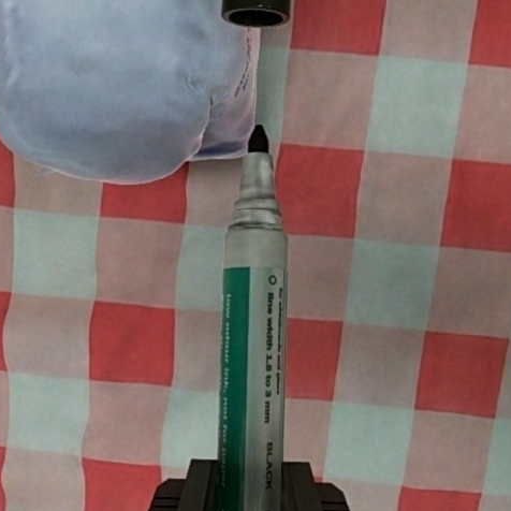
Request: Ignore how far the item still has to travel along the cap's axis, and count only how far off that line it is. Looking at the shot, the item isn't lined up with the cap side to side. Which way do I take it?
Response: Left
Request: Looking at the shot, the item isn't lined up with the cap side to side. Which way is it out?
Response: Right
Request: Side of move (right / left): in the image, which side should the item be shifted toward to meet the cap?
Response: Left
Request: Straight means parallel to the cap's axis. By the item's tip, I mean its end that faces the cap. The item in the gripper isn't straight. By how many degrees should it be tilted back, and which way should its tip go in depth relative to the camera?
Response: 13°, tip toward the camera
